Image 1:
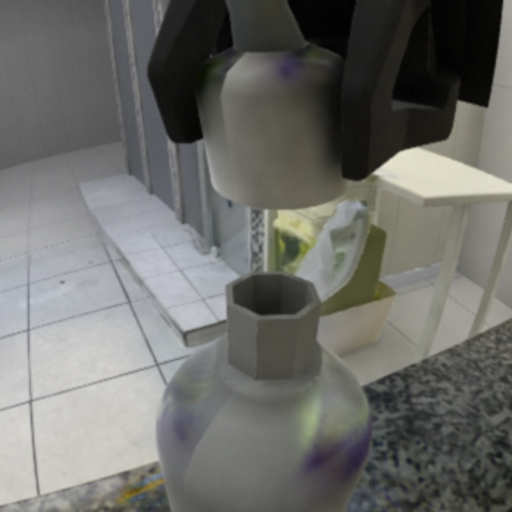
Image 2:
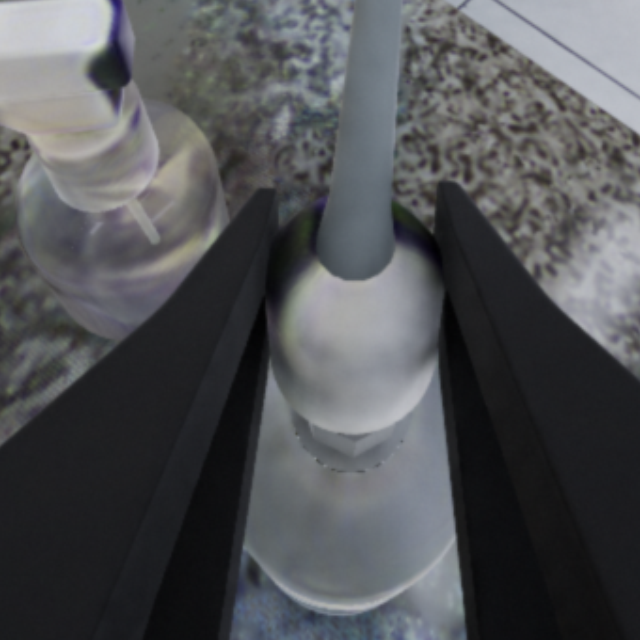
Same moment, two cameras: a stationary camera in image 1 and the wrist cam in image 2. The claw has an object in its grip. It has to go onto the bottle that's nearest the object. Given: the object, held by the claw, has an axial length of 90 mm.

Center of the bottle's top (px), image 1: [272, 293]
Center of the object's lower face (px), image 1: [281, 172]
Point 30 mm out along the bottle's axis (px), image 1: [274, 141]
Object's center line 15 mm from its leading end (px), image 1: [275, 92]
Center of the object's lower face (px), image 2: [353, 341]
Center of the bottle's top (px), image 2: [353, 372]
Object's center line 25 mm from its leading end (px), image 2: [355, 235]
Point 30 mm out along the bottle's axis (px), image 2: [359, 317]
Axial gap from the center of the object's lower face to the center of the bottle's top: 24.2 mm
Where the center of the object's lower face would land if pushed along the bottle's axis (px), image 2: [349, 382]
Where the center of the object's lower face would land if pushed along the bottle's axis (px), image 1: [278, 289]
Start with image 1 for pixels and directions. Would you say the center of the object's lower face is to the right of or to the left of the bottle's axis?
Right
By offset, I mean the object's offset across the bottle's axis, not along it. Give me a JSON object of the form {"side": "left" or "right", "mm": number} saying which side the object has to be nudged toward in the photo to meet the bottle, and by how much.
{"side": "left", "mm": 1.2}
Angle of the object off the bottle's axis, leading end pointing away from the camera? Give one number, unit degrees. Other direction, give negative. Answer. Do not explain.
+14
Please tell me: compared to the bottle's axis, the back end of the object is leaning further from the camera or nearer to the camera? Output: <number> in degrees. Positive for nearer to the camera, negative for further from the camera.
+14
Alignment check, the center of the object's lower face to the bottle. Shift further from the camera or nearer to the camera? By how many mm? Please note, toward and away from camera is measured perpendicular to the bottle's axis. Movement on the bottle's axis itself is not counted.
1.4 mm nearer
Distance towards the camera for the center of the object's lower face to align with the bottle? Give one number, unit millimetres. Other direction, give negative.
+1.4
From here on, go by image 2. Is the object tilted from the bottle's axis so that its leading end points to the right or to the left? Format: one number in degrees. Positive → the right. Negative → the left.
+1
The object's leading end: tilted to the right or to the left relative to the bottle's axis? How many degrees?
1° right
